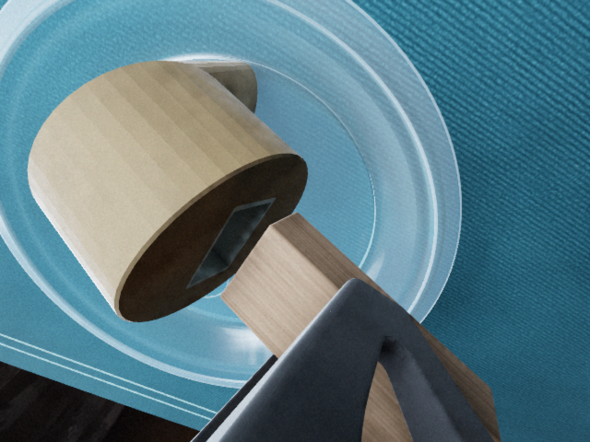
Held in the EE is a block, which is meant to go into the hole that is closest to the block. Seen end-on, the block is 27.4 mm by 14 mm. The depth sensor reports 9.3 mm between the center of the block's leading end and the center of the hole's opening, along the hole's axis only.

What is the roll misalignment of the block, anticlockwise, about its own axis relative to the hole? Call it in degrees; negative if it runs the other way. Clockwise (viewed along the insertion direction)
+1
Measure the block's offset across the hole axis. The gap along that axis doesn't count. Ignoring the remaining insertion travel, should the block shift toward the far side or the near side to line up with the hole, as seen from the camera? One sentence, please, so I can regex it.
It should shift toward the far side.
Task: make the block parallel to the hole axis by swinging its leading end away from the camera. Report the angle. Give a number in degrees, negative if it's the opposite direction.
+3
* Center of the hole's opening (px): [230, 243]
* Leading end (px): [257, 254]
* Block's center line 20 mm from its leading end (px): [314, 310]
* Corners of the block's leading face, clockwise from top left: [269, 224], [297, 210], [249, 275], [218, 297]
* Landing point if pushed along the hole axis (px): [234, 229]
